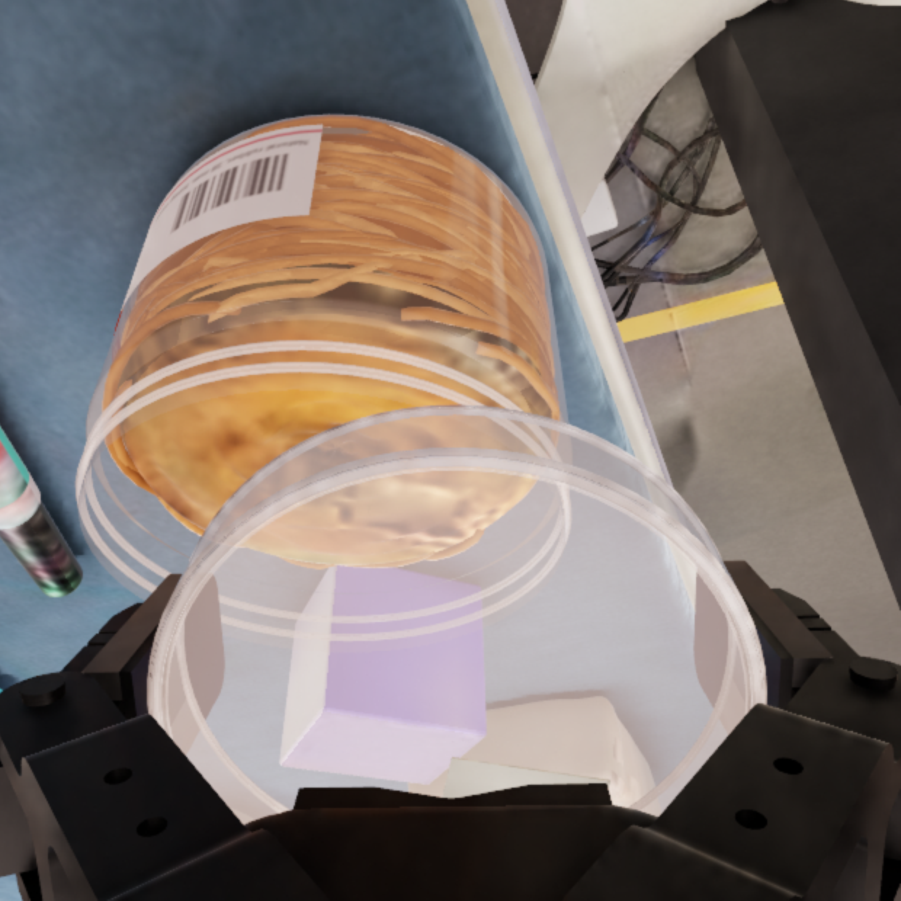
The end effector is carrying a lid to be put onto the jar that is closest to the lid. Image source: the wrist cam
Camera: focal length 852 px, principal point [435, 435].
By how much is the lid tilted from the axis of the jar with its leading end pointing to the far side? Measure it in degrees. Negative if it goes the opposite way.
27
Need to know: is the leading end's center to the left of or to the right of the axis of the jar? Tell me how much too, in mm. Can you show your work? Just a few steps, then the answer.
Leading end at [454, 661], jar at [328, 534]
Gap along the axis ≈ 22.2 mm
Pushed straight on, it lands at [452, 535]
Its miss has a component of 124.4 px right
Scale that way ≈ 6.05 px/mm
Offset = 124.4 / 6.05 = 20.6 mm
Answer: 20.6 mm right
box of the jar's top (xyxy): [73, 365, 571, 642]
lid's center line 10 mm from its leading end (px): [454, 708]
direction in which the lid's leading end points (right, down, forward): [0.02, -0.40, 0.92]
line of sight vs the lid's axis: 38°
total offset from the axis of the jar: 20.6 mm
